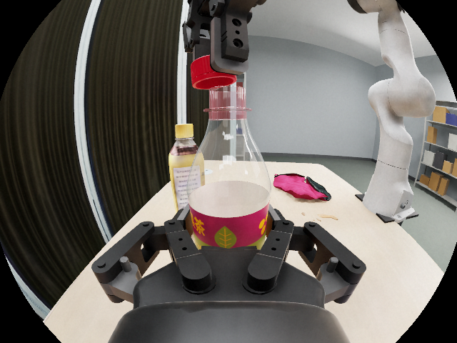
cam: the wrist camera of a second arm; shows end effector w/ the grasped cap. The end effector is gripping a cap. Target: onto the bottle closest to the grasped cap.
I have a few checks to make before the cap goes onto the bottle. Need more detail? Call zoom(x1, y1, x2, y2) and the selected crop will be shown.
zoom(160, 40, 260, 140)
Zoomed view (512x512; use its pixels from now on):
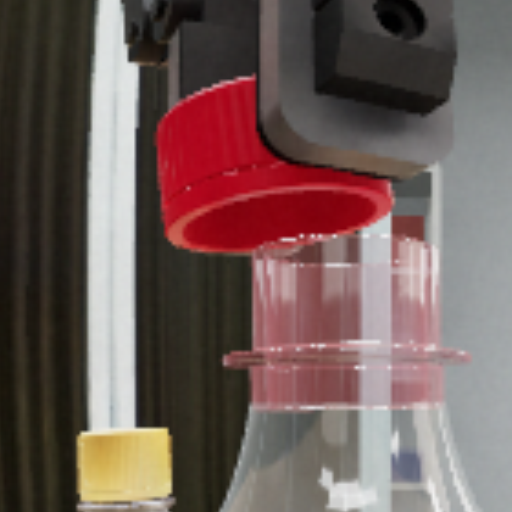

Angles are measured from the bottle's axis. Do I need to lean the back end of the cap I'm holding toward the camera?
Yes.

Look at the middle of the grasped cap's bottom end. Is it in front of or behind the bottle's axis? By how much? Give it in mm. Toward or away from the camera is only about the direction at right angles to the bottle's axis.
Can't tell exactly from this view: probably between 13.0 mm in front and 1.0 mm in front. I'd look again from closer, or from another side.
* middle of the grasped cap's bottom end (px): (279, 221)
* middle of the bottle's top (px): (345, 249)
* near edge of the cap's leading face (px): (273, 187)
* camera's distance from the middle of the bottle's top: 11.6 cm
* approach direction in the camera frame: [0.00, 0.95, 0.32]
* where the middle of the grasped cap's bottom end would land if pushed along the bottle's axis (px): (279, 244)
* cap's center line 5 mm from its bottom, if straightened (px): (280, 185)
